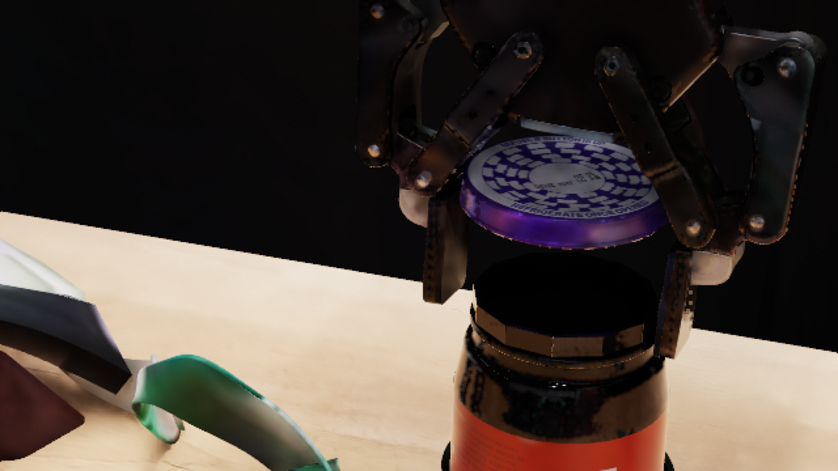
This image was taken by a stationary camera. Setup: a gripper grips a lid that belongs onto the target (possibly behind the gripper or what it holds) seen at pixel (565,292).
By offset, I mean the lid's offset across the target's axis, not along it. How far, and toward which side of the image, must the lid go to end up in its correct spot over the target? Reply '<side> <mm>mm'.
right 1.6mm

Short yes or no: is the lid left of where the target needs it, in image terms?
Yes

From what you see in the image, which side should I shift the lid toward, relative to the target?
The right

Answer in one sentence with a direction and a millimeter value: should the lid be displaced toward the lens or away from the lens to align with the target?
It should be displaced 5.7 mm toward the lens.
